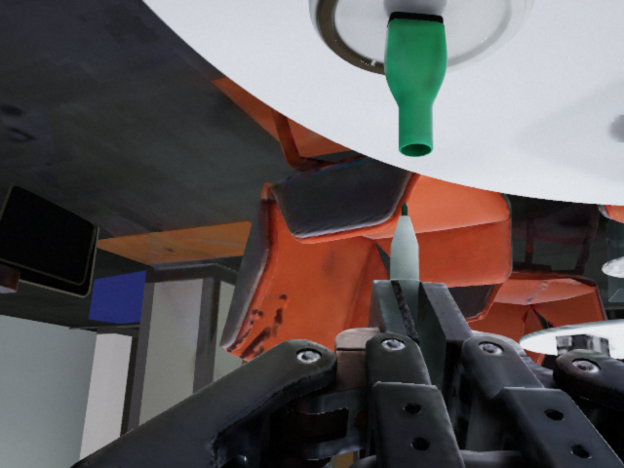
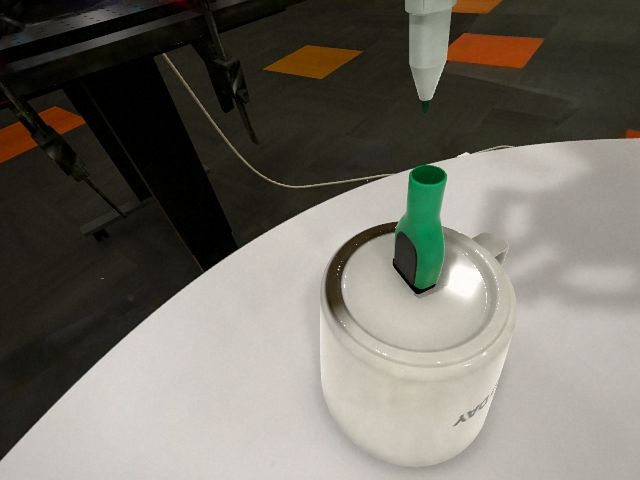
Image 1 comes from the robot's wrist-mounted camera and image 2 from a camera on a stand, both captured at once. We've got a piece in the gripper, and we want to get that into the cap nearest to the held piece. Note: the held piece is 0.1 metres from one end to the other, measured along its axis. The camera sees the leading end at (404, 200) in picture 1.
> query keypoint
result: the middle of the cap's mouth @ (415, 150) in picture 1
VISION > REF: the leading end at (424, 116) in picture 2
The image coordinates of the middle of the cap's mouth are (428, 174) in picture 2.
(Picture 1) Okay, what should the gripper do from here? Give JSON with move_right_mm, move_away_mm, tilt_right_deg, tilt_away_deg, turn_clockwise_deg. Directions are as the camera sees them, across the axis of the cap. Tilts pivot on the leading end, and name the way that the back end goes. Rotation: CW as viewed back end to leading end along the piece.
{"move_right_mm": 3.5, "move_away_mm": 0.1, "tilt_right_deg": 0, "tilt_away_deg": -5, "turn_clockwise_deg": 0}
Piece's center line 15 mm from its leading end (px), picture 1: (404, 248)
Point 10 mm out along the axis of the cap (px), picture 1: (416, 179)
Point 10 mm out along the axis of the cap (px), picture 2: (432, 144)
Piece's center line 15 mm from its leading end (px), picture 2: (427, 56)
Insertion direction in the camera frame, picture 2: [0.12, 0.69, 0.71]
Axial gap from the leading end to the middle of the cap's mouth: 16.8 mm
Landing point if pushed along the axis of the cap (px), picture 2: (418, 169)
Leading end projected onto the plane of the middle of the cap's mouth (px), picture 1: (404, 150)

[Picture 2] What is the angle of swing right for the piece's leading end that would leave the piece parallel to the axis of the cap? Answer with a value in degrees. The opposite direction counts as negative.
-3

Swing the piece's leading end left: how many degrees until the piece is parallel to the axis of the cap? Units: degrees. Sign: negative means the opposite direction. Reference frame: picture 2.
3
